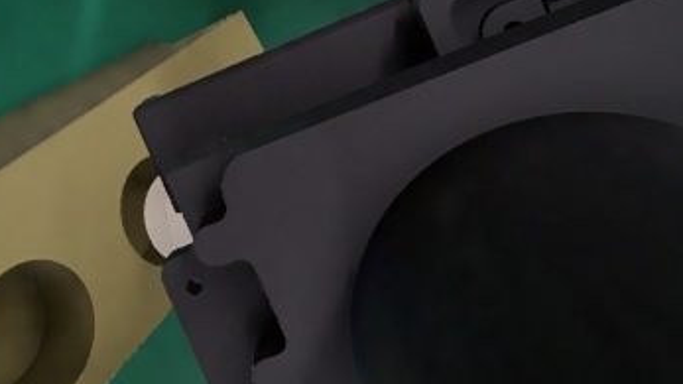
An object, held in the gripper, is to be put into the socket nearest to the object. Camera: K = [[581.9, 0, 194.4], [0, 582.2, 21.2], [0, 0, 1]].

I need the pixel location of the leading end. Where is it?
[178, 214]
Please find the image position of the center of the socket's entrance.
[166, 208]
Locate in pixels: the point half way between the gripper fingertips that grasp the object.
[275, 180]
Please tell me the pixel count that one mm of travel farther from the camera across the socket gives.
2.2
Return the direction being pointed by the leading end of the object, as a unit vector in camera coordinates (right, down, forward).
[-0.65, 0.33, 0.69]
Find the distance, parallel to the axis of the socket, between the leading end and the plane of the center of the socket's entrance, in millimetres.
9 mm
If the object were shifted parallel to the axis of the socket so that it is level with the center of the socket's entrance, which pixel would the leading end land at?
[162, 217]
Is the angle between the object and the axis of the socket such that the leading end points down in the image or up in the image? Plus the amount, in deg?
0°
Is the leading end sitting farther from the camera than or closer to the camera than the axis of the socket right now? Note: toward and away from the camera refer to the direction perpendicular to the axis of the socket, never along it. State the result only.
Closer
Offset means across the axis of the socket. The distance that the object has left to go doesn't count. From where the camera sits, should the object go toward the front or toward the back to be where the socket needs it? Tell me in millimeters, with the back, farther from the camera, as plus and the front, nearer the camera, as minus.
+2 mm
